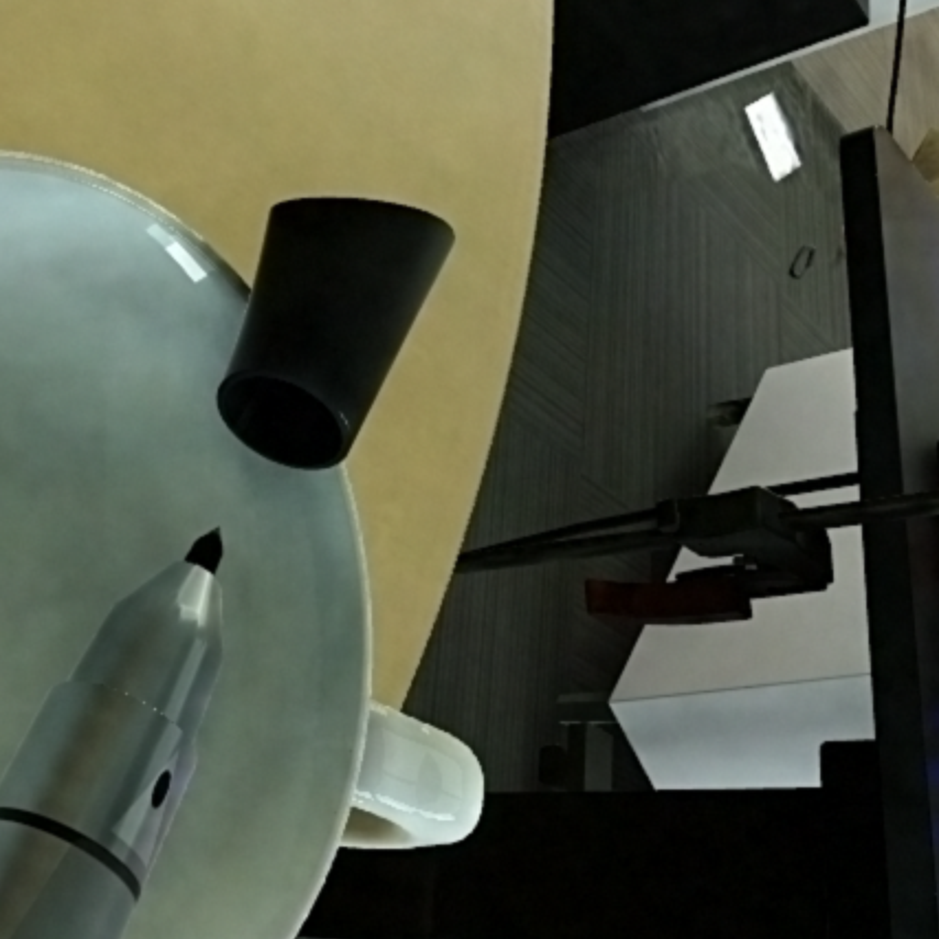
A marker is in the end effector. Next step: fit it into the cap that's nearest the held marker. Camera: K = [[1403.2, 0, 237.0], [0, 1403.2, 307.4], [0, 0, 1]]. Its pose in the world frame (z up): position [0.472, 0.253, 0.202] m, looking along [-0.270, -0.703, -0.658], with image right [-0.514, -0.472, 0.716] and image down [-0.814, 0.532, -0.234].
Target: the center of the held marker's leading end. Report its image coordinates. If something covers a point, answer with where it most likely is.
(219, 525)
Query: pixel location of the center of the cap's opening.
(282, 421)
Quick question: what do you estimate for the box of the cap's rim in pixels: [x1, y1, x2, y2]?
[225, 376, 342, 465]
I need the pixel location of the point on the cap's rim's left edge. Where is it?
(226, 392)
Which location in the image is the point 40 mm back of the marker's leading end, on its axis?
(41, 895)
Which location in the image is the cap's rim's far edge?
(265, 454)
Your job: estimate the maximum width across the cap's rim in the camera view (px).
126 px
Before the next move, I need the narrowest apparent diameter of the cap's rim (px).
75 px
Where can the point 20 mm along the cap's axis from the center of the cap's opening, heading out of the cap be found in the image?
(209, 562)
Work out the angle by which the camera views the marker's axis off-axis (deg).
58°
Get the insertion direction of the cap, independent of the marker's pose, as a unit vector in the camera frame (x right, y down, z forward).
[0.39, -0.66, 0.64]
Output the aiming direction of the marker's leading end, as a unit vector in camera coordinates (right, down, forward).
[0.37, -0.67, 0.64]
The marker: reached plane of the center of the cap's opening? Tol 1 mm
No
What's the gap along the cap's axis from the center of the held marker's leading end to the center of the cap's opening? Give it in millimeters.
16.6 mm
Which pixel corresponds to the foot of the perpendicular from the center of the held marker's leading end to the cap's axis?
(223, 536)
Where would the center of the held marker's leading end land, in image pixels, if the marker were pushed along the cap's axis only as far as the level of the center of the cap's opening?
(280, 410)
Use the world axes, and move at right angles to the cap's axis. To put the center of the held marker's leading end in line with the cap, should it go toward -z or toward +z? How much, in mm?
-z, 0.9 mm
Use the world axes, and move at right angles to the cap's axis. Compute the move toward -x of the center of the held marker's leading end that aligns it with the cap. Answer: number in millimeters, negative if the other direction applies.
1.6
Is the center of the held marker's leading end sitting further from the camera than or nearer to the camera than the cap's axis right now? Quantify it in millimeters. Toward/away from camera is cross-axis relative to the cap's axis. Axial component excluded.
Nearer, 1.6 mm
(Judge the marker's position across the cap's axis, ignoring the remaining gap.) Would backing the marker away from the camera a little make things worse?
No
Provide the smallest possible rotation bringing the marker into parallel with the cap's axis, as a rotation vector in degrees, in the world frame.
[-1, 0, -1]
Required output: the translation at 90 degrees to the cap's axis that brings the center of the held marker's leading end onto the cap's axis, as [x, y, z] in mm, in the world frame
[-1.6, -0.3, -0.9]
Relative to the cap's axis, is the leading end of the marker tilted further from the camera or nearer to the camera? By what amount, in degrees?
0°
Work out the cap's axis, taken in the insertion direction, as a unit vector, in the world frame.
[0.16, -0.99, 0.01]
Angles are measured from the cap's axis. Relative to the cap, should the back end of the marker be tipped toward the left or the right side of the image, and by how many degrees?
Toward the left side, 2 degrees
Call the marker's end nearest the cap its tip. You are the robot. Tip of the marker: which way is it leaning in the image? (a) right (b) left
b
